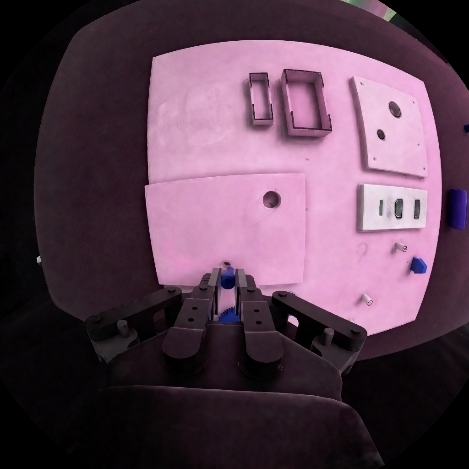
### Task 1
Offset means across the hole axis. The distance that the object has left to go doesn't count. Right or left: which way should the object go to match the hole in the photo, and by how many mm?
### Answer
Left, 5.0 mm
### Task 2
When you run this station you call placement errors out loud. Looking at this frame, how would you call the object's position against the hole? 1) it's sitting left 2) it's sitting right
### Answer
2
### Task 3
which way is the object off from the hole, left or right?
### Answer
right
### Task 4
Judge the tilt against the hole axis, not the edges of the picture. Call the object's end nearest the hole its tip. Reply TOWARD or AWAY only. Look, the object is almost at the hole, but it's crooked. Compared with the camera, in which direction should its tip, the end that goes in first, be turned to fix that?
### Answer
TOWARD
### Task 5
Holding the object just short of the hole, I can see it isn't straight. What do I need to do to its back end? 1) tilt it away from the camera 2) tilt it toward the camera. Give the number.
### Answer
1
